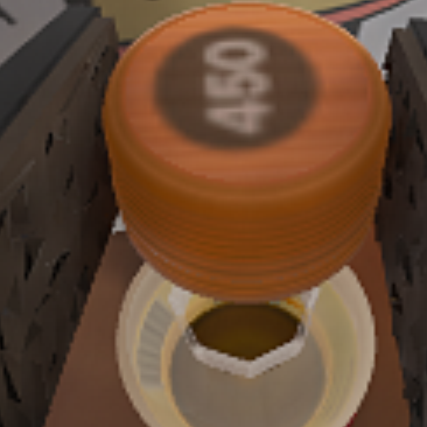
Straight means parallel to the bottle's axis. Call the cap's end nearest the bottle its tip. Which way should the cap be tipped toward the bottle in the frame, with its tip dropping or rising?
rising
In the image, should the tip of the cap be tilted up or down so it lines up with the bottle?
up
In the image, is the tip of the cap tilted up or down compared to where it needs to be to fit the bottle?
down
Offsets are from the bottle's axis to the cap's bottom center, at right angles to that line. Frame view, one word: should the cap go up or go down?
down
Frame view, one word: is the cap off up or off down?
up
